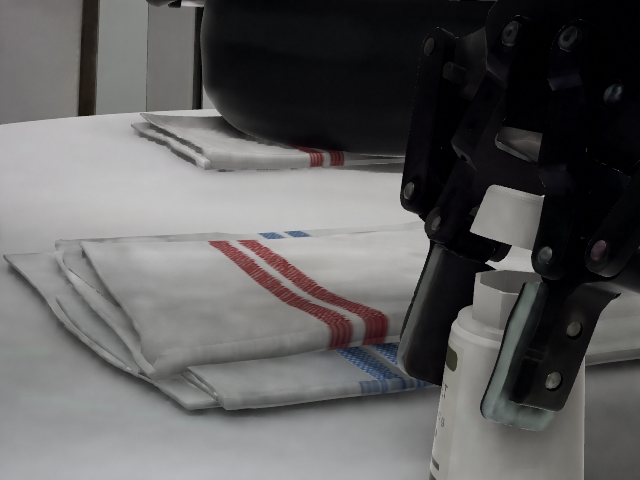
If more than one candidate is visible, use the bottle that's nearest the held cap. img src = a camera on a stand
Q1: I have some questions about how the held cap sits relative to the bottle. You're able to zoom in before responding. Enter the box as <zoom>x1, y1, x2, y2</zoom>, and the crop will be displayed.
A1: <zoom>460, 150, 640, 330</zoom>
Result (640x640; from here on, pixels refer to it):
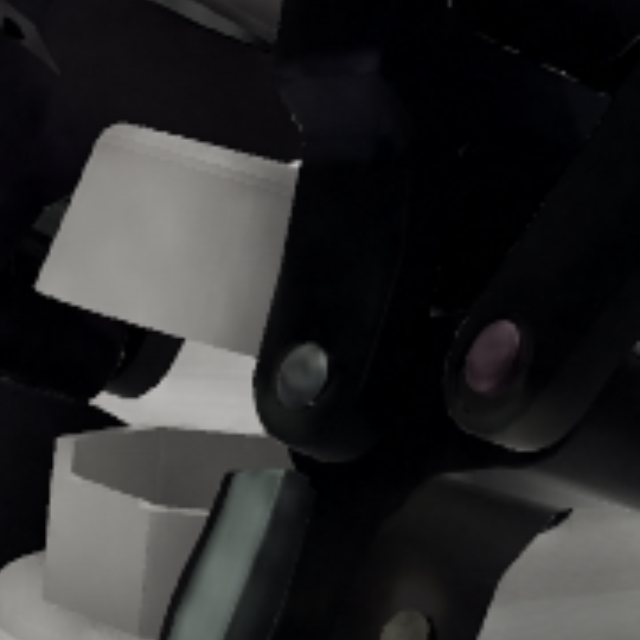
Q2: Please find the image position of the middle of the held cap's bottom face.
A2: (244, 344)
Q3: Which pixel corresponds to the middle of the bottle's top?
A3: (221, 470)
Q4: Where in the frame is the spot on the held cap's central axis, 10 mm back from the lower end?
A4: (279, 220)
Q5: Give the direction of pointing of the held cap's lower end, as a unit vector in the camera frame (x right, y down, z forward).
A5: [-0.25, 0.96, 0.08]
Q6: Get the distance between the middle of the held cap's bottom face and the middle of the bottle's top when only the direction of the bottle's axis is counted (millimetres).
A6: 10
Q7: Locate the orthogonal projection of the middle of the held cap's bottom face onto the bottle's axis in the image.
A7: (233, 347)
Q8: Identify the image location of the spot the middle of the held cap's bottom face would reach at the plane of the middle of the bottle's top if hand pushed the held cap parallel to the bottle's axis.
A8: (233, 466)
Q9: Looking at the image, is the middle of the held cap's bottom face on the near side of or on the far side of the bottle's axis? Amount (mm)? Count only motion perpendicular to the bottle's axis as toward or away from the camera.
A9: 1 mm to the far side
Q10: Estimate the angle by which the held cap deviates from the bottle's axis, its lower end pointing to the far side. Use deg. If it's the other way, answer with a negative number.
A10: -11.2
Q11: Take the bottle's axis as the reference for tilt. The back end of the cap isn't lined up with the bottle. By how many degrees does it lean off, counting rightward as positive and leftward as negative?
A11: +9.9°
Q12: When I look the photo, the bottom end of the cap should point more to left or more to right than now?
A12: right
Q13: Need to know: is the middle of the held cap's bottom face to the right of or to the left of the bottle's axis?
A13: Right
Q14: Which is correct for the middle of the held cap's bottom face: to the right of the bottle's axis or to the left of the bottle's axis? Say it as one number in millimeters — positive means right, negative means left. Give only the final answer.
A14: +1
